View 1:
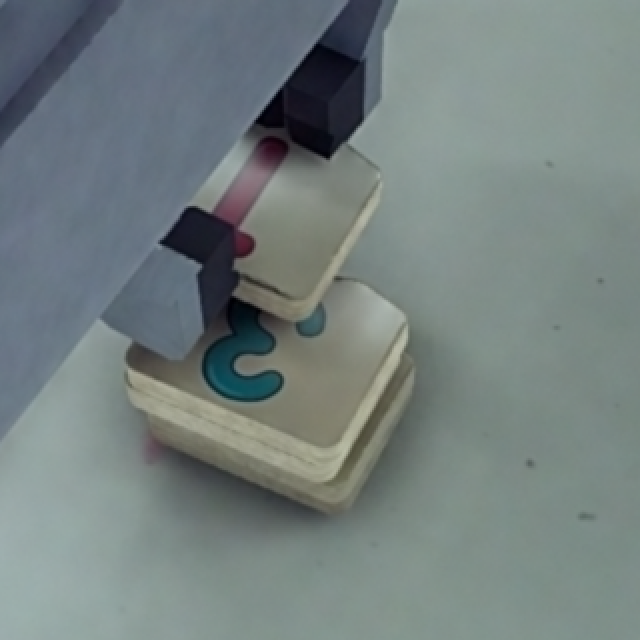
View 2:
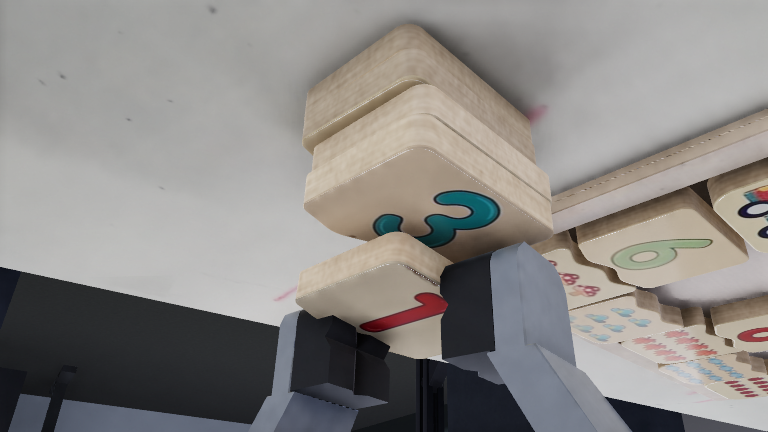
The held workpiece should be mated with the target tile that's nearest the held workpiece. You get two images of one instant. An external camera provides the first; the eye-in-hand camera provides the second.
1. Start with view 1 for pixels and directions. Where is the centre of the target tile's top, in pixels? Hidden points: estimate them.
[267, 332]
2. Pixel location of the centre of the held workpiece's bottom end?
[242, 209]
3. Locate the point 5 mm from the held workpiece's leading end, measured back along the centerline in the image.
[242, 189]
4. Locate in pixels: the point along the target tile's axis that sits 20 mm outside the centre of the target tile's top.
[260, 251]
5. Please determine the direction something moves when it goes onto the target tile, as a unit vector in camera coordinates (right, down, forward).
[0.15, 0.42, 0.90]
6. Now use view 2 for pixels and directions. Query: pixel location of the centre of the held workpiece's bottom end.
[406, 291]
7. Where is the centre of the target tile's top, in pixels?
[428, 224]
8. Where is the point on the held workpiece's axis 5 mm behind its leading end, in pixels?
[405, 315]
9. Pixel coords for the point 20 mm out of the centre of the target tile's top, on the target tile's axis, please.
[429, 342]
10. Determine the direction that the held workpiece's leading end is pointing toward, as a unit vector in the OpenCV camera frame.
[0.07, -0.83, 0.55]
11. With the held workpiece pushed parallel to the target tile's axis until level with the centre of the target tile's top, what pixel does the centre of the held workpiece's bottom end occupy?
[406, 274]
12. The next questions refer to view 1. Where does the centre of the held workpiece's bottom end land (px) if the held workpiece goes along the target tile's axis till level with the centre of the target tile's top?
[243, 223]
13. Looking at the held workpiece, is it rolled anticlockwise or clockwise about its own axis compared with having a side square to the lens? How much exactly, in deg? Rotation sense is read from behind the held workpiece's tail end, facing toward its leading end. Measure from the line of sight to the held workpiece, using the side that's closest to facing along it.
29 deg clockwise
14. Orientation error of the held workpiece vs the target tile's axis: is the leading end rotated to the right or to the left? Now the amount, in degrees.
3 deg left
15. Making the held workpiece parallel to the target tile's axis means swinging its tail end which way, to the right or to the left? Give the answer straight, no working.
left
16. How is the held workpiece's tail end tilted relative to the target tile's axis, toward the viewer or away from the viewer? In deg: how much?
3 deg toward
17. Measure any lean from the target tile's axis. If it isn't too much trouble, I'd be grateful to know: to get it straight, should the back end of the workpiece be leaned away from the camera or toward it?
Away
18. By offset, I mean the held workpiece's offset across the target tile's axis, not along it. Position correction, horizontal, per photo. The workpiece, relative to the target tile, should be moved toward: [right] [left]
Right
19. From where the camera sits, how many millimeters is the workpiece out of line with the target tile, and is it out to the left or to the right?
2.2 mm, to the left
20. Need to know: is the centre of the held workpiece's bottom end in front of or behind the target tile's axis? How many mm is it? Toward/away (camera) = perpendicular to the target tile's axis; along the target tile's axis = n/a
20.3 mm behind
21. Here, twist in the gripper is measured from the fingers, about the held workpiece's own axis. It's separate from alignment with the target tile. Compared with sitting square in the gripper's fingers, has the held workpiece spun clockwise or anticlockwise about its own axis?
anticlockwise
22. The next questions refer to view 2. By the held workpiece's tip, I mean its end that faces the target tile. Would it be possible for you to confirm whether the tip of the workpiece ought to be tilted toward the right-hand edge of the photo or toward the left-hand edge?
It ought to be tilted toward the left-hand edge.
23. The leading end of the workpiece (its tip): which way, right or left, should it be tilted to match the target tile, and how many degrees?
Left, 2°
